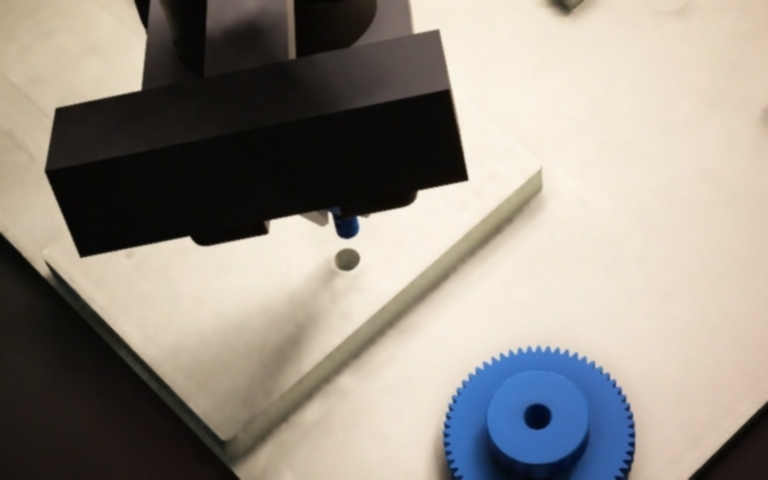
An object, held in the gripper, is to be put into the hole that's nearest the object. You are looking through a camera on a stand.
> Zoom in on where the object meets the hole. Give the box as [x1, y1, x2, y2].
[280, 190, 380, 290]
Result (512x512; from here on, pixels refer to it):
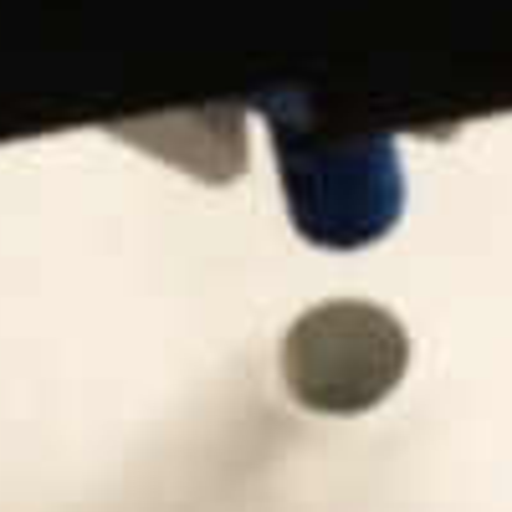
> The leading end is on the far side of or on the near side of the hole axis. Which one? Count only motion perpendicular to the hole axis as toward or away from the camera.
far side
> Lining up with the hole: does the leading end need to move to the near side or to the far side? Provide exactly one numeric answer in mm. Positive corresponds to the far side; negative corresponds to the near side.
-5
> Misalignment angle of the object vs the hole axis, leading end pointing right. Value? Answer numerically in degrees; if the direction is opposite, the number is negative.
-0.7
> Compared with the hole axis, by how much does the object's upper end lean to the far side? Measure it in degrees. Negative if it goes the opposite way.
-1.7
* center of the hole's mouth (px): (342, 355)
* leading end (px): (347, 201)
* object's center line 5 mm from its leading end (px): (338, 164)
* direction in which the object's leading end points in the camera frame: [0.10, 0.49, 0.86]
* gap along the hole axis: 11 mm
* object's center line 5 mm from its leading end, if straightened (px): (337, 162)
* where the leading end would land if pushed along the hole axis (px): (368, 284)
